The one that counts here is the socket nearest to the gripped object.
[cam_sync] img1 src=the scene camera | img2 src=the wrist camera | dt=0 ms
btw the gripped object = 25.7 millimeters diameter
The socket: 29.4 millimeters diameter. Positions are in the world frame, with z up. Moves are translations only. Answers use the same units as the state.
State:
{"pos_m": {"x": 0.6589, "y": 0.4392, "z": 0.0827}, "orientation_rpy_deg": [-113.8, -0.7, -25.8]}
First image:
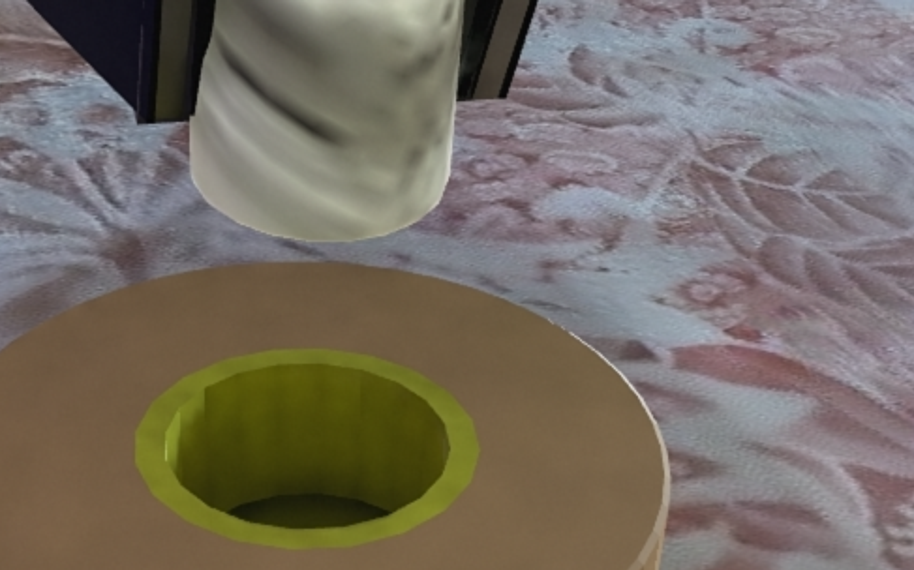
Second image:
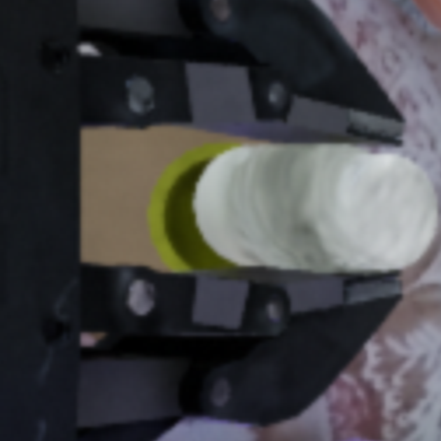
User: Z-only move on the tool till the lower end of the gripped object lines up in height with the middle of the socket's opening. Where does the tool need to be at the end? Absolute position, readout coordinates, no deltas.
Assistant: {"x": 0.6589, "y": 0.4392, "z": 0.0576}
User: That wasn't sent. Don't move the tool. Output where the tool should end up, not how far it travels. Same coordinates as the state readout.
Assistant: {"x": 0.6589, "y": 0.4392, "z": 0.0827}
